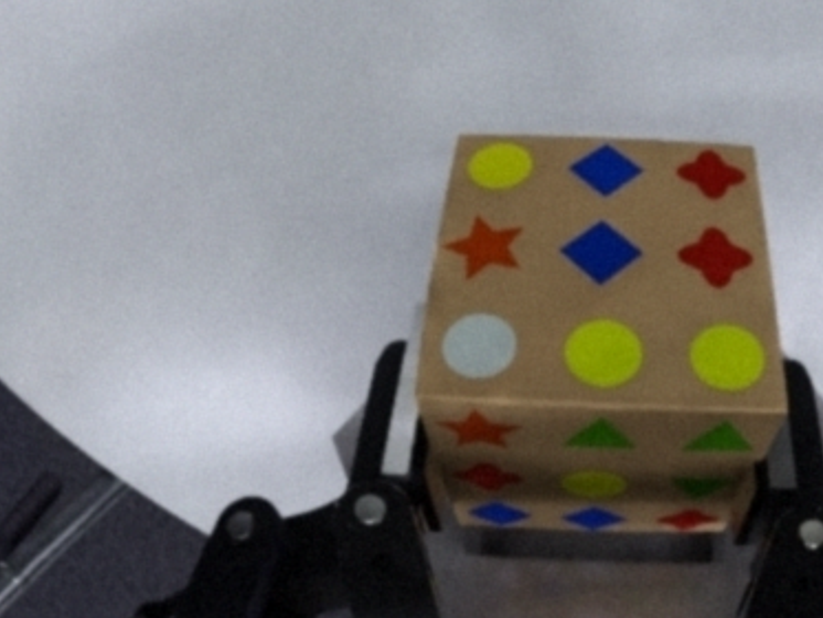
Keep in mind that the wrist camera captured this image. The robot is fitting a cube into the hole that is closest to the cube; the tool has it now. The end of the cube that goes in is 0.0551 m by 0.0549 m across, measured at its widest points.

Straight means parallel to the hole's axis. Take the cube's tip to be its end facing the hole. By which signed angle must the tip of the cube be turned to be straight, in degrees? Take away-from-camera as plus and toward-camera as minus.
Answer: -8°
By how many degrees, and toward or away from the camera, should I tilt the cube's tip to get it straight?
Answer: 8 degrees, toward the camera.
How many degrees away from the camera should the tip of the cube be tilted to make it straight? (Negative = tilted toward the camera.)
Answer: -8°
